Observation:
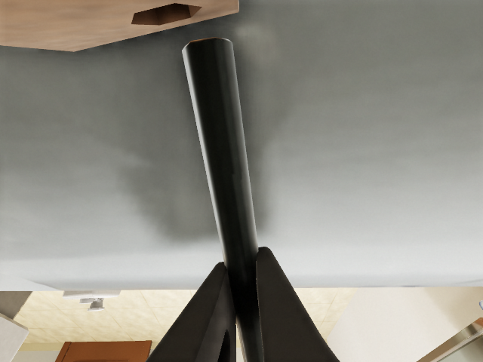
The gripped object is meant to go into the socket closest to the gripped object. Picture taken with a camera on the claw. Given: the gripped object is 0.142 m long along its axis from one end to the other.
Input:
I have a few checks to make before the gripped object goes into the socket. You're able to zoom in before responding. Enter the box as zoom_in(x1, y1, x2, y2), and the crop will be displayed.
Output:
zoom_in(50, 0, 330, 280)
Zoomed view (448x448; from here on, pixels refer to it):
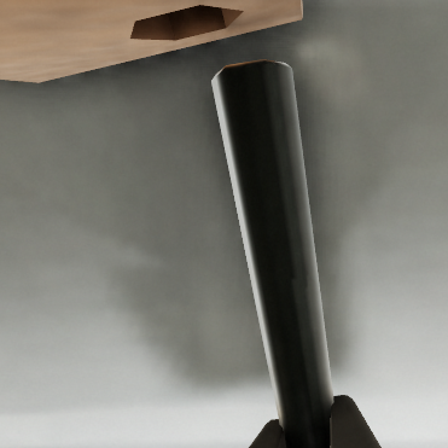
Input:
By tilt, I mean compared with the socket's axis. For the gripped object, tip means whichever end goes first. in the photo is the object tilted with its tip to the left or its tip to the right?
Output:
right
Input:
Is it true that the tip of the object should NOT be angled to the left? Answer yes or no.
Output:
no
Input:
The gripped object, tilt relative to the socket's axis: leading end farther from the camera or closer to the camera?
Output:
farther
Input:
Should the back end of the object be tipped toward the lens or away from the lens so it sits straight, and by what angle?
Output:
Away from the lens, 4.2°
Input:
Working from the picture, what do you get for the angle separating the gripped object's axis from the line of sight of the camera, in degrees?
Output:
79.7°
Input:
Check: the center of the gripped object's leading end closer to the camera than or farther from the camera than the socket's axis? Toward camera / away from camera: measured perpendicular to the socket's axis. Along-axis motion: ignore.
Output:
farther
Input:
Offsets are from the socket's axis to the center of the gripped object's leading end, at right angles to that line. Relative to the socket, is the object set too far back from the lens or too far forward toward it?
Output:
Too far back from the lens, 3.8 mm.
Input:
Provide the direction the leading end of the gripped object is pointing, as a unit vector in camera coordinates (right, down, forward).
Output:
[-0.13, -0.92, -0.37]
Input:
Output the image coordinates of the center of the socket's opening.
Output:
(186, 25)
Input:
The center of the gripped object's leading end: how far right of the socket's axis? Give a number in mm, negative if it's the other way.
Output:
5.2
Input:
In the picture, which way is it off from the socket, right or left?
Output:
right
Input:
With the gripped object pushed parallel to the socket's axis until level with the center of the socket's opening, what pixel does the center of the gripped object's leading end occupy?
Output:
(240, 24)
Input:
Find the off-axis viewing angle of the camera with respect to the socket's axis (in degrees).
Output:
78.3°
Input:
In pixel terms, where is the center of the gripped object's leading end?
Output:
(250, 68)
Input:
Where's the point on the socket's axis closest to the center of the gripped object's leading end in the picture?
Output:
(199, 73)
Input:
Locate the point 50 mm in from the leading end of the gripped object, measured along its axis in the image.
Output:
(308, 427)
